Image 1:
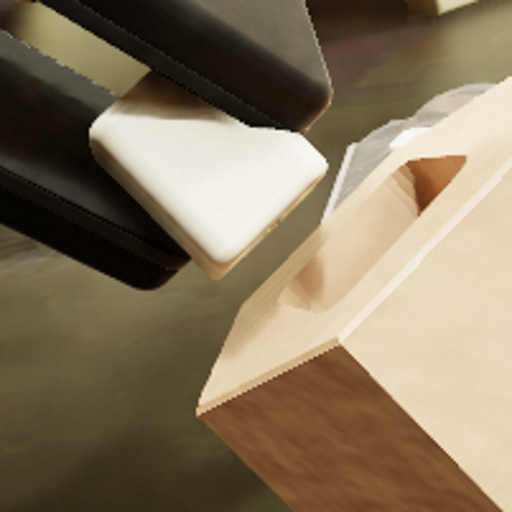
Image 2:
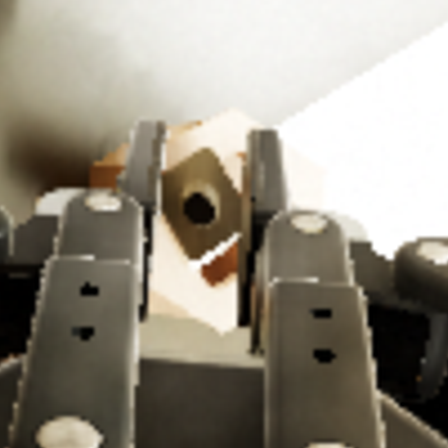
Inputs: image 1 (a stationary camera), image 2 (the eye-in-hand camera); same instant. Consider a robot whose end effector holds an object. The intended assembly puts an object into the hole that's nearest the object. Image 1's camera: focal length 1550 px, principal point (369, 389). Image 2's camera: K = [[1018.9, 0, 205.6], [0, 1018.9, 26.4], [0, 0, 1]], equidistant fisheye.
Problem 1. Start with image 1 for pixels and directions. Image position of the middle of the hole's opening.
(368, 231)

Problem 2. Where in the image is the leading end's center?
(271, 227)

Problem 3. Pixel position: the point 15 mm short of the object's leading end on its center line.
(158, 111)

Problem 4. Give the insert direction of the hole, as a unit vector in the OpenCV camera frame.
[0.67, 0.69, 0.27]

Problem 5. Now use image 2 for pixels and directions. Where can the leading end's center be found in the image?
(197, 216)

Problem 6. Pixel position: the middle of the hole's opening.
(228, 220)

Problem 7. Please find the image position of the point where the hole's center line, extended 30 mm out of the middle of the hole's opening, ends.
(250, 222)

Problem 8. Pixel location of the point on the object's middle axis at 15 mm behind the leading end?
(200, 204)

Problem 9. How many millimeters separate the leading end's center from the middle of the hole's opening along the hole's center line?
6.1 mm

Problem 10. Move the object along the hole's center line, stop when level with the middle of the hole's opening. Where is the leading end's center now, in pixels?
(194, 216)

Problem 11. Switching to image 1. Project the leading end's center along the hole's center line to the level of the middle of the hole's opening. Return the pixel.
(316, 273)

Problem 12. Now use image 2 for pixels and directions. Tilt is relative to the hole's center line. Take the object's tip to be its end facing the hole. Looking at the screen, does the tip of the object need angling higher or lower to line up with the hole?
Higher

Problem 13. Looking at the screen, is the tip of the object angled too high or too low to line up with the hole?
Too low

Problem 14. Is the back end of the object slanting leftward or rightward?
It slants leftward.

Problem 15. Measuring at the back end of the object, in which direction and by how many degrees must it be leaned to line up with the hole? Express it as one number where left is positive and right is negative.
-3.8°

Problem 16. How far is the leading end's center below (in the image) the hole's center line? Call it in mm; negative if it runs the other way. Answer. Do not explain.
-0.8

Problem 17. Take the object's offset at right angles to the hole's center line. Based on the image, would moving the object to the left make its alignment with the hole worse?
Yes

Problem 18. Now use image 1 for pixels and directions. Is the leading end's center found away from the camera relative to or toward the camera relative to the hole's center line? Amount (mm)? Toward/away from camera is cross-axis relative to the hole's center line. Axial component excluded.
away, 2.9 mm

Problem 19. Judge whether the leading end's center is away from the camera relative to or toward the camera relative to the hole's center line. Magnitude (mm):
away, 2.9 mm
